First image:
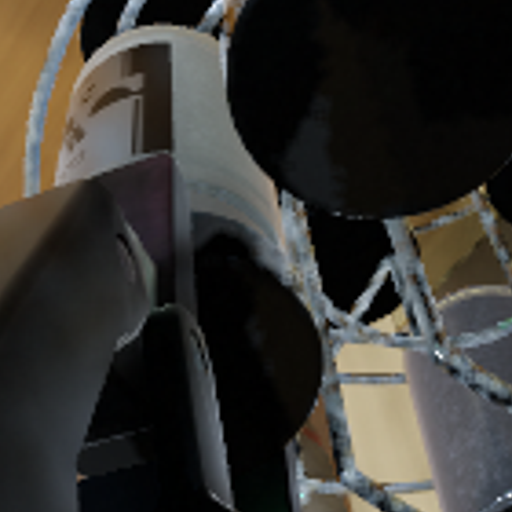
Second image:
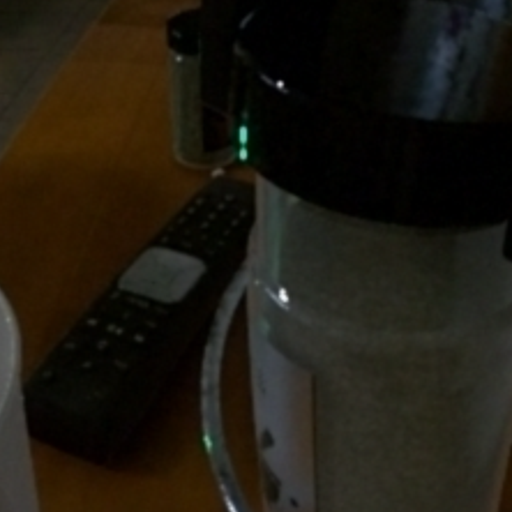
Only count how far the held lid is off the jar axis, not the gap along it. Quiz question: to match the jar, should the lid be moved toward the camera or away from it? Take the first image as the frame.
Away from it
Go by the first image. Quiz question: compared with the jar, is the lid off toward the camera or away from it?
Toward it
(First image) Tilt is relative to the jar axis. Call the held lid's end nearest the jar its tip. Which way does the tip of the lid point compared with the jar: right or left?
Left
